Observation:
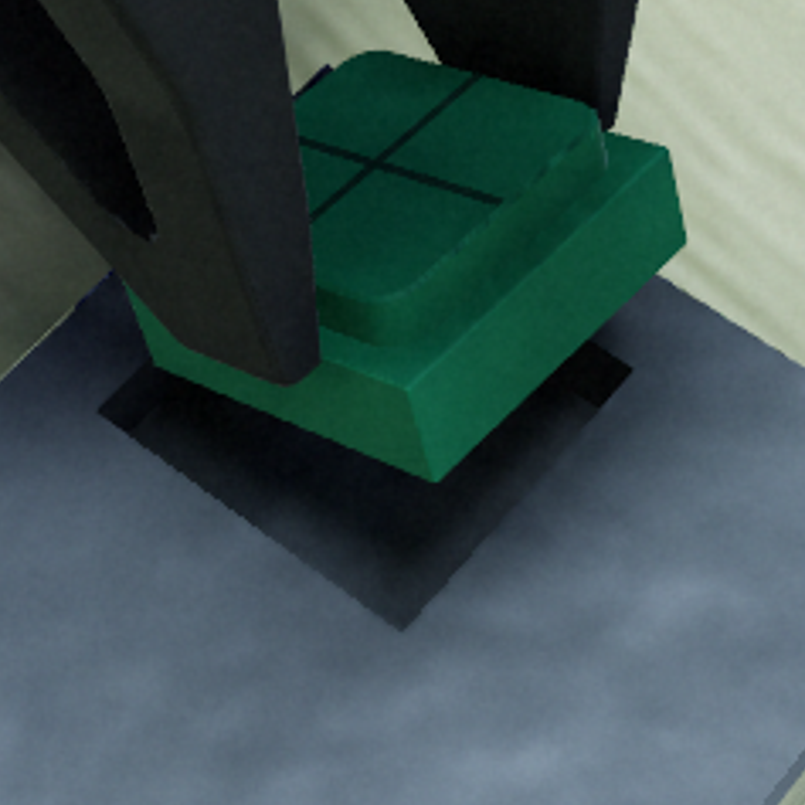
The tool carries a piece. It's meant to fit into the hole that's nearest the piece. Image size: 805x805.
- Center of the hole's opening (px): [366, 390]
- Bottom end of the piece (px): [416, 305]
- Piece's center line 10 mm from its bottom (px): [387, 207]
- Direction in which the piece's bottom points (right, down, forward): [0.28, 0.73, 0.62]
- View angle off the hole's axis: 32 degrees
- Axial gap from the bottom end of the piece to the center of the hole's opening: 9.2 mm
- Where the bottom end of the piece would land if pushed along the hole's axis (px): [408, 366]
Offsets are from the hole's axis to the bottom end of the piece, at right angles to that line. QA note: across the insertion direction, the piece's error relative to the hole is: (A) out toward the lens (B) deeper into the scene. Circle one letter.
B
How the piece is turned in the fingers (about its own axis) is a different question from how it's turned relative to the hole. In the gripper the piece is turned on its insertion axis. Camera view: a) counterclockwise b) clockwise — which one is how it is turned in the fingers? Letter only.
a
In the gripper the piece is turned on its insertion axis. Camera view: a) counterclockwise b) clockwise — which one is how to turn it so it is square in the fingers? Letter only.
b
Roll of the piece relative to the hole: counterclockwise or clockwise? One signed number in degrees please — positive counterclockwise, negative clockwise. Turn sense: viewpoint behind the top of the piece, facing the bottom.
-2
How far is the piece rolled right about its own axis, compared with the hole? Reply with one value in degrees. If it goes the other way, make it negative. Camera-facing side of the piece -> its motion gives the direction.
-2
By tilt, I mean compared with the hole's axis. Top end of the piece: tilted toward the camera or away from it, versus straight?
Away
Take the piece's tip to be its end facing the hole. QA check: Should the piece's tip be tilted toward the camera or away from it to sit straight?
The tip should be tilted 17° away from the camera.
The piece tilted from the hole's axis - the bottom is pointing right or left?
Right
